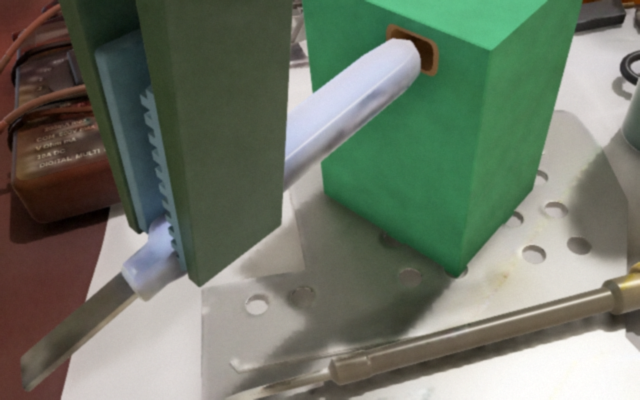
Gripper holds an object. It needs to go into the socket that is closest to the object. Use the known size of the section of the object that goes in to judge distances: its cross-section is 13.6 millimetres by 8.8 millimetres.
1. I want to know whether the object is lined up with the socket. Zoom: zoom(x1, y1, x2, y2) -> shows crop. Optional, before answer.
zoom(240, 0, 480, 240)
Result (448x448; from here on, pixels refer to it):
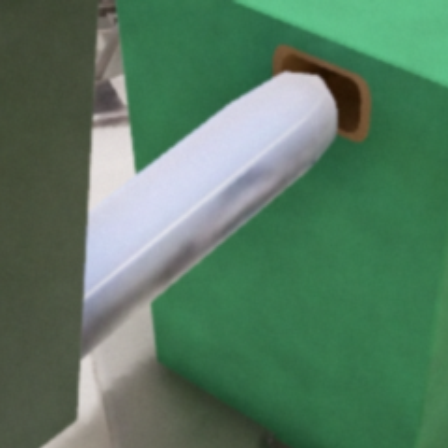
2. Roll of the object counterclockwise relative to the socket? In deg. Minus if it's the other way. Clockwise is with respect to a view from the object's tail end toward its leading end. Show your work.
Across its leading end, its midline runs from (301, 86) to (336, 100)
Matched to the socket, that would run from (301, 86) to (336, 101)
So it's rolled about 2° counterclockwise
Final answer: 2
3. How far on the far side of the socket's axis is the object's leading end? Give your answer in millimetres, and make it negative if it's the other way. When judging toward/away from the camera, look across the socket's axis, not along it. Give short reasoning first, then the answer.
Leading end at (319, 93), socket at (320, 93)
Gap along the axis ≈ 0.7 mm
Pushed straight in, it lands at (322, 91)
Its miss has a component of 2.8 px to the near side
Scale that way ≈ 4.73 px/mm
Offset = 2.8 / 4.73 = 0.6 mm
Final answer: -0.6
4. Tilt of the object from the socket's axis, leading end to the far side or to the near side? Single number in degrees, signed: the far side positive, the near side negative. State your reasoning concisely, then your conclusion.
If it were straight, the object would be seen about 49° from end-on
It's seen about 50° from end-on
Its tail end leans 50 - 49 = 1° to the far side, so its leading end points to the near side
Final answer: -1
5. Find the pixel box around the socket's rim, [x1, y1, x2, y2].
[281, 54, 361, 132]
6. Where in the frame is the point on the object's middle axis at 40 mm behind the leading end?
(129, 246)
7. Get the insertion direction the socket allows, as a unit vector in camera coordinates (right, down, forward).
[0.67, -0.60, 0.45]
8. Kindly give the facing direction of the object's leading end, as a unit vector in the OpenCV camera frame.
[0.68, -0.60, 0.42]
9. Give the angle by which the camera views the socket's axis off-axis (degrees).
48 degrees
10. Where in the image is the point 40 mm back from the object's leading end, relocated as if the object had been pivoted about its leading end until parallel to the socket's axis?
(132, 244)
